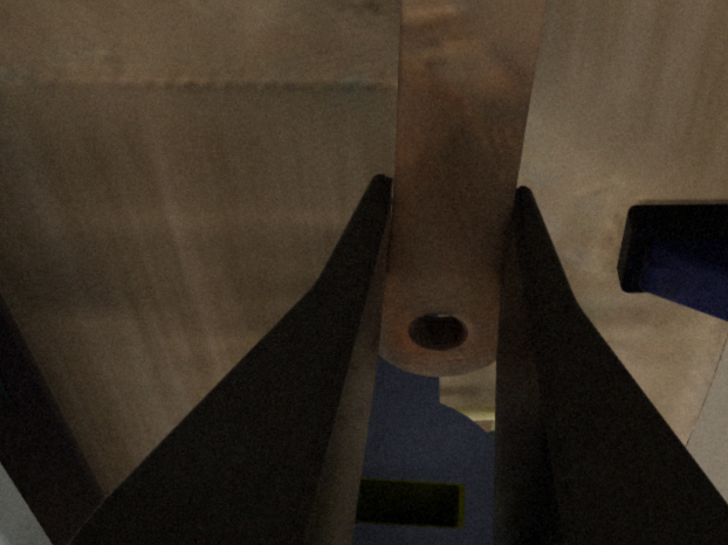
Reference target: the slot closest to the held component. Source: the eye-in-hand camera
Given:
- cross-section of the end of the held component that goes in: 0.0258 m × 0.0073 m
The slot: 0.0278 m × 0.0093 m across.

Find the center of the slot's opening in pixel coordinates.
[392, 501]
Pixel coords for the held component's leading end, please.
[434, 361]
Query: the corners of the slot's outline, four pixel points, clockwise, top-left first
[328, 477], [459, 485], [457, 526], [321, 519]
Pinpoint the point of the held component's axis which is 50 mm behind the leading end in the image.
[458, 151]
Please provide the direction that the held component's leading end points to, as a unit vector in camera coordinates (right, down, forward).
[-0.11, 0.72, 0.69]
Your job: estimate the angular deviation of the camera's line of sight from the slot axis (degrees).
28 degrees
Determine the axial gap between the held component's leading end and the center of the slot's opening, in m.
0.042 m
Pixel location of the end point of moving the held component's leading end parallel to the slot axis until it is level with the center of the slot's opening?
[424, 477]
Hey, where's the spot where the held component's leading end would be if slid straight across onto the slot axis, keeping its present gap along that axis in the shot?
[396, 387]
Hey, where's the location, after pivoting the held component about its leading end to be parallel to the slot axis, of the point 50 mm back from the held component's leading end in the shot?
[452, 153]
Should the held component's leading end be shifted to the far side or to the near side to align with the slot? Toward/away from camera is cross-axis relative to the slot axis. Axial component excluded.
Near side
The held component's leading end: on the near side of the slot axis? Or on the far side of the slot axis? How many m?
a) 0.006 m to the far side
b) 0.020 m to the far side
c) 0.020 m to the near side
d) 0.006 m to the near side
a
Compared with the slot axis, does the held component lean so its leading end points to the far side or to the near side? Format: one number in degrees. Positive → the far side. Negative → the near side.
-1
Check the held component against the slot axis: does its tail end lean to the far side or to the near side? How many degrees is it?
Far side, 1 degree
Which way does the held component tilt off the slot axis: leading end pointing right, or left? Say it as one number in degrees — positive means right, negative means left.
-1
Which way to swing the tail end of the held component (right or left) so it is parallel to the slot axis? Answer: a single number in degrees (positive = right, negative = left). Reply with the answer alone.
-1
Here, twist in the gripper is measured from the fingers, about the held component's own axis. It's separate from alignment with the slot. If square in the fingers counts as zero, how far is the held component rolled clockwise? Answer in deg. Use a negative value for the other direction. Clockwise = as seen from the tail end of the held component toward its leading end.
0
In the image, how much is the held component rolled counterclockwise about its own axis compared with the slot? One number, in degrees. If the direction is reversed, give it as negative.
0
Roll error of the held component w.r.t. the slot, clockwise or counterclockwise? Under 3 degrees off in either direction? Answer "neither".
neither
